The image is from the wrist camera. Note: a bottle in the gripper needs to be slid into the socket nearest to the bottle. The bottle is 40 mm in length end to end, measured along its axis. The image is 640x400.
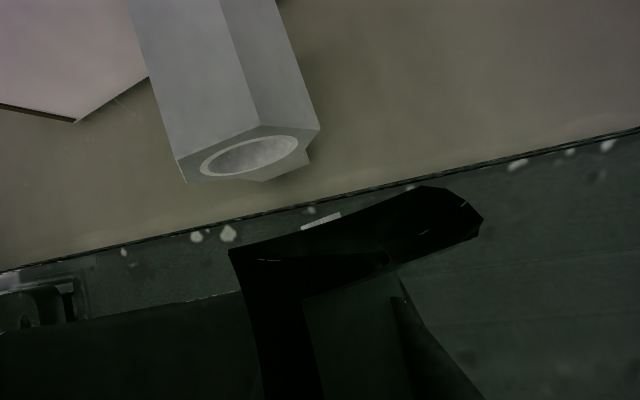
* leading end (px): [319, 219]
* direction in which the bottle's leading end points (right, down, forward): [-0.36, -0.93, 0.08]
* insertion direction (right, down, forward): [-0.33, -0.94, 0.08]
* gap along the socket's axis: 23.0 mm
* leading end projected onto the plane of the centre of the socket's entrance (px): [293, 144]

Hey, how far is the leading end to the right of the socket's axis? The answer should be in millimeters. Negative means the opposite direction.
12.7

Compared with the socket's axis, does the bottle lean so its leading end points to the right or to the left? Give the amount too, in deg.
left, 2°

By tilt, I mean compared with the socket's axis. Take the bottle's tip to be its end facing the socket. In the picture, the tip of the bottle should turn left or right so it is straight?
right

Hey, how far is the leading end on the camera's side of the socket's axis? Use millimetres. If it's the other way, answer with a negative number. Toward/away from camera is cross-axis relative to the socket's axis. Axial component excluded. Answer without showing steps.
-0.7
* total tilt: 2°
